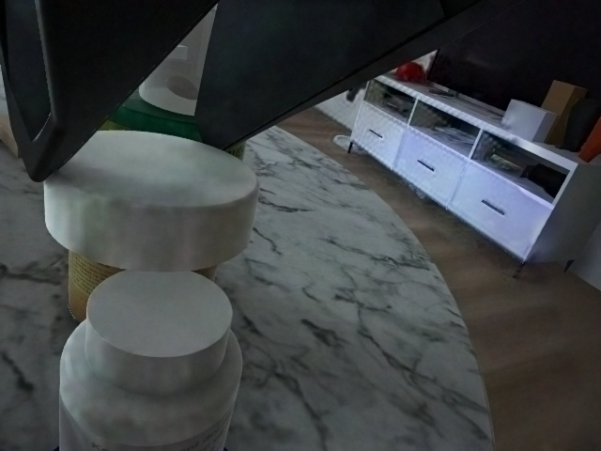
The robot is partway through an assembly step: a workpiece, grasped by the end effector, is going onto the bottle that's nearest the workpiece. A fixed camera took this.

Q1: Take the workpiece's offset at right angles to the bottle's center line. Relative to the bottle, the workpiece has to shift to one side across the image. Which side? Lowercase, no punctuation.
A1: right

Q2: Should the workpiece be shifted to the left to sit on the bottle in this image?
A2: No

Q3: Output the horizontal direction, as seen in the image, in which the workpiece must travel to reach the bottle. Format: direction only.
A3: right

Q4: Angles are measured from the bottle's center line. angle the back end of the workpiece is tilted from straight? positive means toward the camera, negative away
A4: -2°

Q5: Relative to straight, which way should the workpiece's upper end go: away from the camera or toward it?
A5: Its upper end should go toward the camera.

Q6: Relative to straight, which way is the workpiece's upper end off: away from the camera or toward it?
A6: Its upper end is off away from the camera.

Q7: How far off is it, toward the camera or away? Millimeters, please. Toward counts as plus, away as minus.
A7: +7.0 mm

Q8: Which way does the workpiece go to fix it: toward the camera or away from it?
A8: Away from the camera, 7.0 mm.

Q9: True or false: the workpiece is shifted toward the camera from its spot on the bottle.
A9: True
